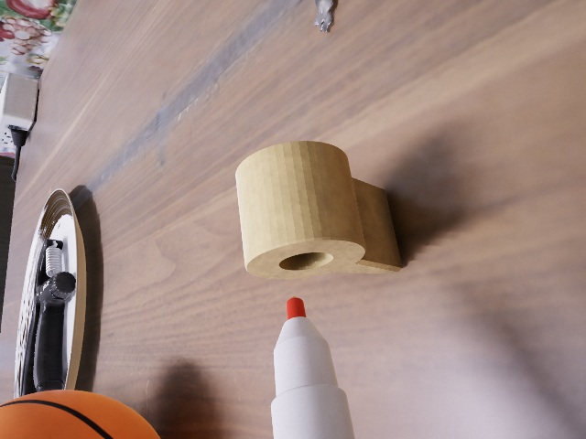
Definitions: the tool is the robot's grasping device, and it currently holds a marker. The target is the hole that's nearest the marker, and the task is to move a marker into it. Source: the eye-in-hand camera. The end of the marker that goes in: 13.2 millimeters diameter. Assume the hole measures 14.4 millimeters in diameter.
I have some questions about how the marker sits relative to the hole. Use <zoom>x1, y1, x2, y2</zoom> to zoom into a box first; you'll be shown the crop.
<zoom>180, 159, 460, 439</zoom>
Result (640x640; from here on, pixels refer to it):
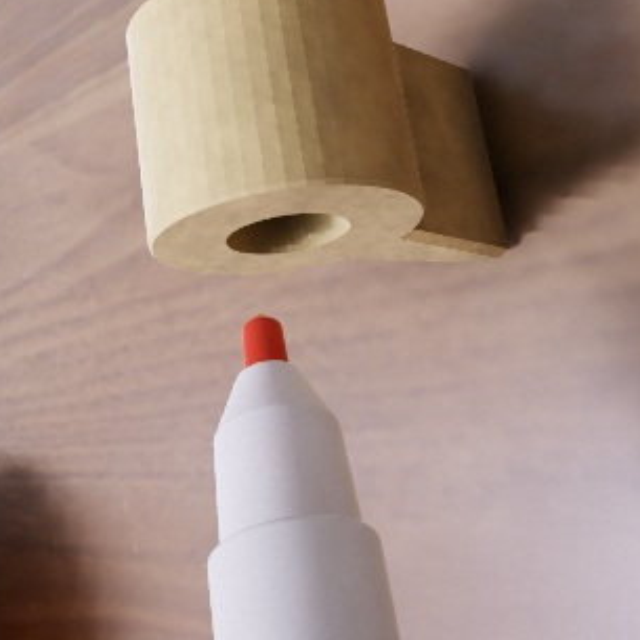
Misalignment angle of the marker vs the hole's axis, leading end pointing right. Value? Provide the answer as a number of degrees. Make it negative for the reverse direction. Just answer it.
-1
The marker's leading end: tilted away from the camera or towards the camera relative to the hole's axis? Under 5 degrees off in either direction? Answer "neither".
Away
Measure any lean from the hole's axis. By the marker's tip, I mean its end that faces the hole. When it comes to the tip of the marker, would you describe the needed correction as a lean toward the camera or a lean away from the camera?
Toward
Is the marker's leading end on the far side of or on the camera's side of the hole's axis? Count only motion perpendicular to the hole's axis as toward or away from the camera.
Camera's side
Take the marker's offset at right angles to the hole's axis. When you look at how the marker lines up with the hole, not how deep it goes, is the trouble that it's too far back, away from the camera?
No
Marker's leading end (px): (259, 313)
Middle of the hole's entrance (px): (287, 234)
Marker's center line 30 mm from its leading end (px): (298, 583)
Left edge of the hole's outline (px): (225, 243)
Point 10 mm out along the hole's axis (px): (300, 318)
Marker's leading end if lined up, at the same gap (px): (300, 315)
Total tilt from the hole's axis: 20 degrees
